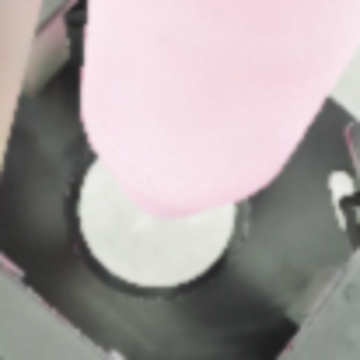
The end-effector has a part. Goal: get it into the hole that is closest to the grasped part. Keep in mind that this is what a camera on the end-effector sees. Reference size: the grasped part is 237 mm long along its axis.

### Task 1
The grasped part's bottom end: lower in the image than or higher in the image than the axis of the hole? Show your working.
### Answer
Lower end at (168, 172), hole at (156, 207)
Gap along the axis ≈ 11.2 mm
Pushed straight in, it lands at (165, 179)
Its miss has a component of 27.8 px toward the top of the picture
Scale that way ≈ 5.71 px/mm
Offset = 27.8 / 5.71 = 4.9 mm
Final answer: higher
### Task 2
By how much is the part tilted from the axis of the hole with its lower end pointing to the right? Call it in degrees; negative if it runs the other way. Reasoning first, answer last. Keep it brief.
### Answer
Lower end at (168, 172)
50 mm back along its center line: (202, 70)
If it were straight, that would be at (188, 132)
The difference has a component of 14.7 px to the right
At about 7.41 px/mm, that's 14.7 / 7.41 = 2.0 mm
Its rear end leans asin(2.0 / 50) = 2° that way, so its lower end points to the left
Final answer: -2
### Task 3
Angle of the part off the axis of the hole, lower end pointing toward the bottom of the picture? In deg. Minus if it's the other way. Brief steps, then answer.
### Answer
Lower end at (168, 172)
50 mm back along its center line: (202, 70)
If it were straight, that would be at (188, 132)
The difference has a component of 63.6 px toward the top of the picture
At about 7.34 px/mm, that's 63.6 / 7.34 = 8.7 mm
Its rear end leans asin(8.7 / 50) = 10° that way, so its lower end points toward the bottom of the picture
Final answer: 10
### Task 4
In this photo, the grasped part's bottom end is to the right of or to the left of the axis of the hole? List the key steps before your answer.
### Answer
Lower end at (168, 172), hole at (156, 207)
Gap along the axis ≈ 11.2 mm
Pushed straight in, it lands at (165, 179)
Its miss has a component of 8.8 px to the right
Scale that way ≈ 5.72 px/mm
Offset = 8.8 / 5.72 = 1.5 mm
Final answer: right
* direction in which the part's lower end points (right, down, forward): [-0.12, 0.32, 0.94]
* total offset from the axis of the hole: 5.1 mm
